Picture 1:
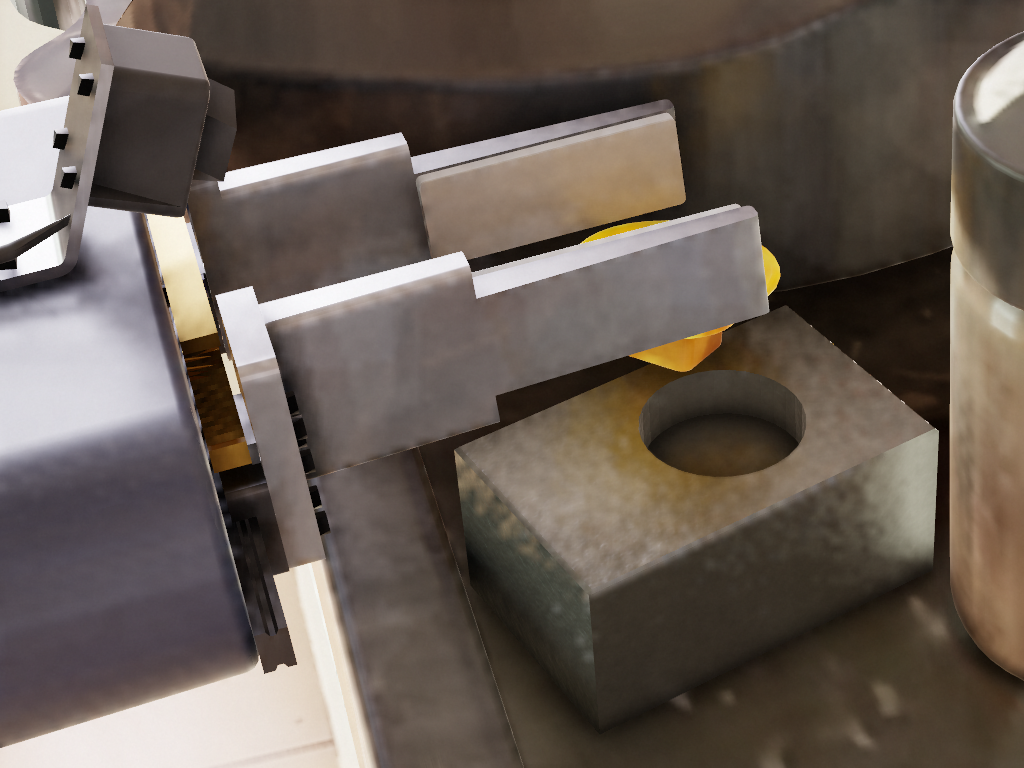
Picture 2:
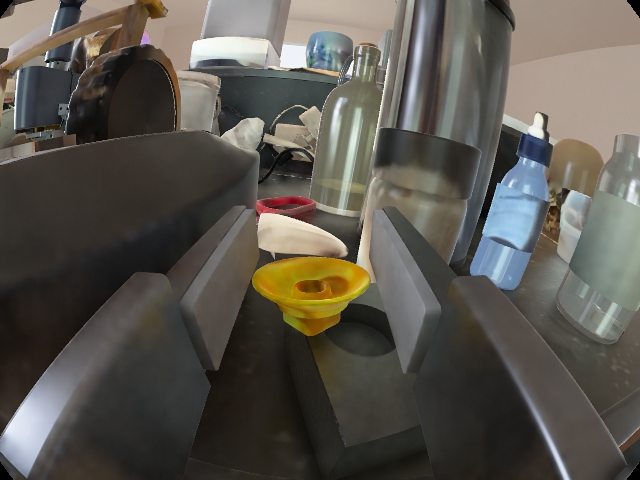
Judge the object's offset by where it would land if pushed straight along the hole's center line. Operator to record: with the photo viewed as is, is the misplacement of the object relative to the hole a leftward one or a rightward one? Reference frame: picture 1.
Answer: Leftward
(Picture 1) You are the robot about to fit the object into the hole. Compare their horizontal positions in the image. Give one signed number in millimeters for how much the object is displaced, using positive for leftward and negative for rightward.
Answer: +8.8 mm
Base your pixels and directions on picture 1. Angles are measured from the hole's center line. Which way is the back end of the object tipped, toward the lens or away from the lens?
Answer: Away from the lens
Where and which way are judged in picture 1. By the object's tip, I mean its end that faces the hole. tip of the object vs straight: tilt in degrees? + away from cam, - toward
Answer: -10.0°
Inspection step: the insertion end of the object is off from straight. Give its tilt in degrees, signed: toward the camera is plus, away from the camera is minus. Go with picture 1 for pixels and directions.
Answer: 10.0°
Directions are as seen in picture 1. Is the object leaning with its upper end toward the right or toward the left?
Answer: Its upper end is leaning toward the right.
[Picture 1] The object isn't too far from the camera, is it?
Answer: Yes, it is.
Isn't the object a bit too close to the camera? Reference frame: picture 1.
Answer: No
